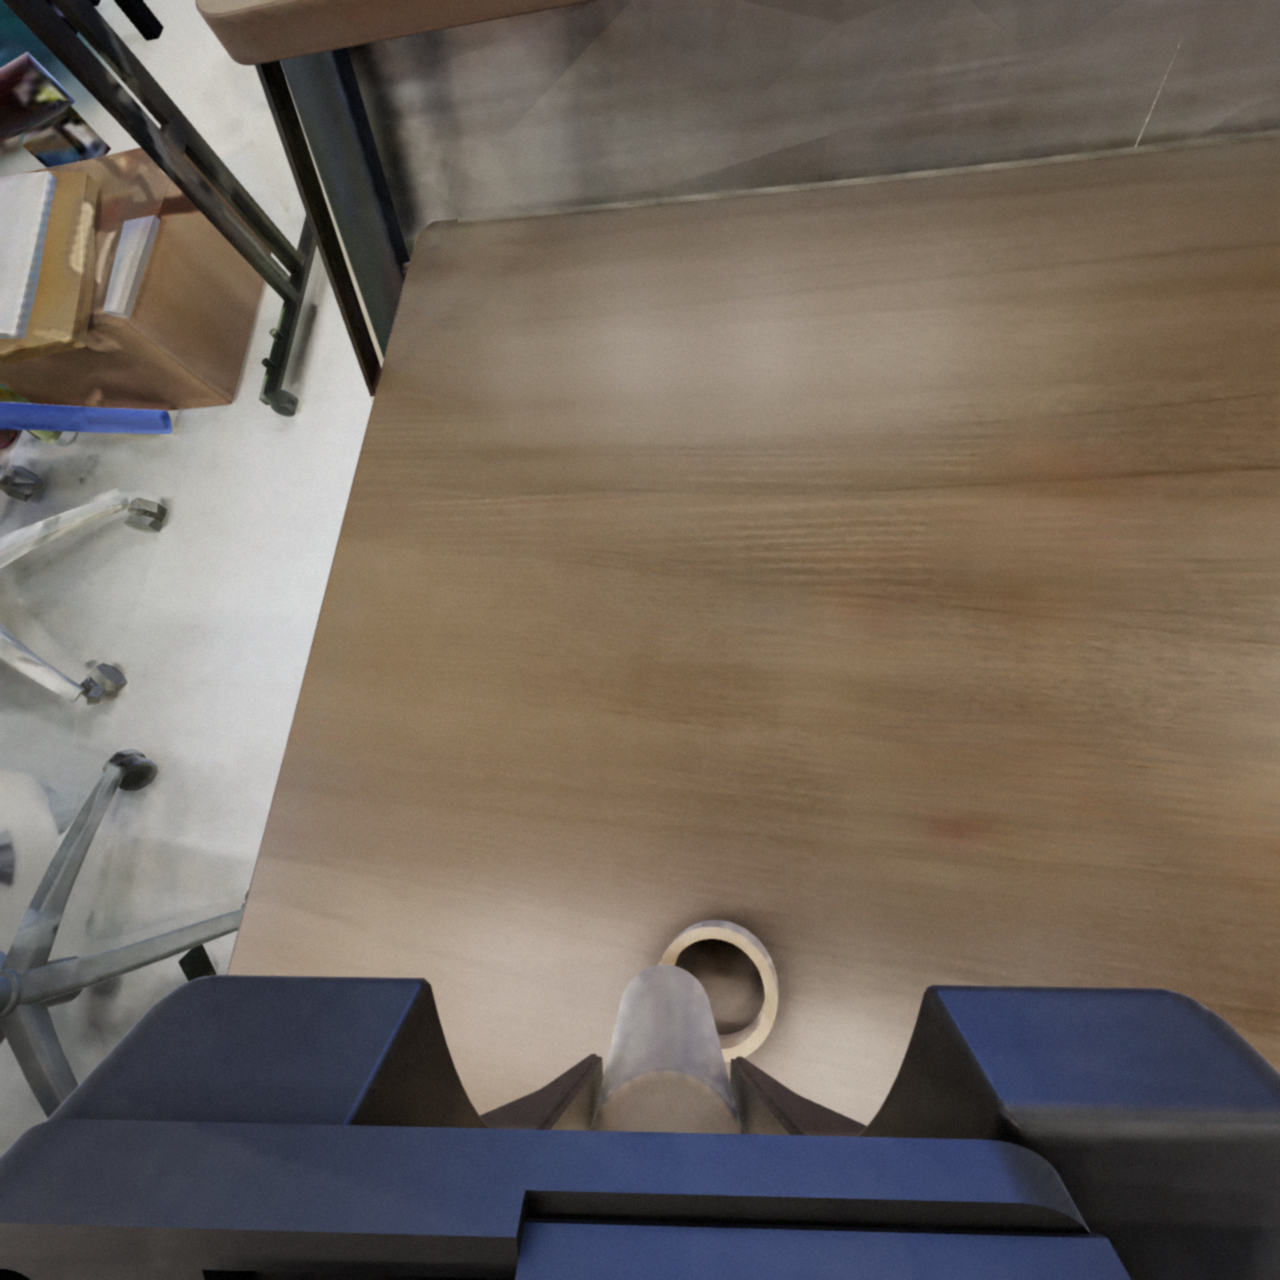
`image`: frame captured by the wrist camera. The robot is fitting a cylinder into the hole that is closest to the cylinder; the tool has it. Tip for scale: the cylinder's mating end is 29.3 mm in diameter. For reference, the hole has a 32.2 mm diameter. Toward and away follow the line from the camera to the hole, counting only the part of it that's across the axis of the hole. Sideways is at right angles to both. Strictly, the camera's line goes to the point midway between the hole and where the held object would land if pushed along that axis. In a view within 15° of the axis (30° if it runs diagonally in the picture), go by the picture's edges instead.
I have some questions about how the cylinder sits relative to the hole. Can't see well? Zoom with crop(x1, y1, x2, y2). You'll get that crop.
crop(470, 860, 840, 1230)
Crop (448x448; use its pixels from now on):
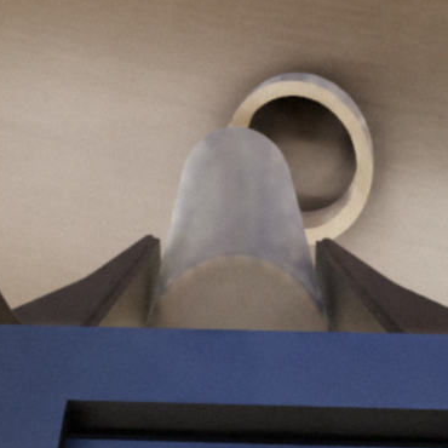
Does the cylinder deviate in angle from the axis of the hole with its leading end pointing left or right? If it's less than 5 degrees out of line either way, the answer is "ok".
left
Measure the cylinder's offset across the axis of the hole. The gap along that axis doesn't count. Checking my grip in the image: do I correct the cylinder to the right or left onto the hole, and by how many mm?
Right, 10.8 mm
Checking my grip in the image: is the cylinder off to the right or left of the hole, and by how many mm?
Left, 10.8 mm
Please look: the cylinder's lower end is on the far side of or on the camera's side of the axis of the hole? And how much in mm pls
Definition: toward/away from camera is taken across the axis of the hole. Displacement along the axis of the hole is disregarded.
11.3 mm to the far side
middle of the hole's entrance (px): (296, 160)
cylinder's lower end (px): (236, 186)
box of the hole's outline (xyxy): [237, 95, 357, 228]
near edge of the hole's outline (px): (323, 104)
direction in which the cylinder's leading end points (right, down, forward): [0.03, 0.27, 0.96]
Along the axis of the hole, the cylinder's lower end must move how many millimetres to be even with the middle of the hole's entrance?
Hard to tell when looking along the axis: probably 0 to 17 mm. A side view would settle it.
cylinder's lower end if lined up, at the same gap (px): (292, 170)
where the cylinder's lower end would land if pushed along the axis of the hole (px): (242, 176)
